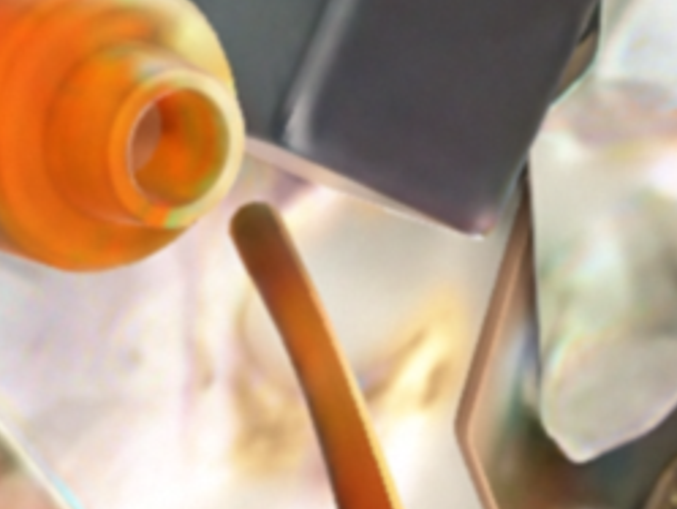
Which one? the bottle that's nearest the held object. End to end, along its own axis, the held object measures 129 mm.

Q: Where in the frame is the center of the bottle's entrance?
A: (179, 148)

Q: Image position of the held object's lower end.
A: (255, 224)

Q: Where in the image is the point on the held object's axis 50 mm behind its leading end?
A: (339, 440)

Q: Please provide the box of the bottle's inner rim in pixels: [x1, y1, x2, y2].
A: [129, 90, 227, 206]

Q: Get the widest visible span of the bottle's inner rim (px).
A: 117 px

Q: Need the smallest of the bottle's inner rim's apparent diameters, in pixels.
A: 95 px

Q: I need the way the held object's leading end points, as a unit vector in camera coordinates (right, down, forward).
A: [-0.05, -0.50, 0.86]

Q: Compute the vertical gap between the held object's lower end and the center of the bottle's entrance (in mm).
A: 12 mm

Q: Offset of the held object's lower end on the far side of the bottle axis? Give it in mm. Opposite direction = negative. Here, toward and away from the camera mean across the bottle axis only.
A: 7

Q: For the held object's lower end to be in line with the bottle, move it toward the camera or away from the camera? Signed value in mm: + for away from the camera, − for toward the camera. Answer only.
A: -7

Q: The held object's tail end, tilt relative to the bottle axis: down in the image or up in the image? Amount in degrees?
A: Down, 20 degrees

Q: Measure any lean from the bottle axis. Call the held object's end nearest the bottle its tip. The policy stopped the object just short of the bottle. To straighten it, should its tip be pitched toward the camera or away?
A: Its tip should be pitched toward the camera.

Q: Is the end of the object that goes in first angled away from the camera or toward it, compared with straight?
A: away
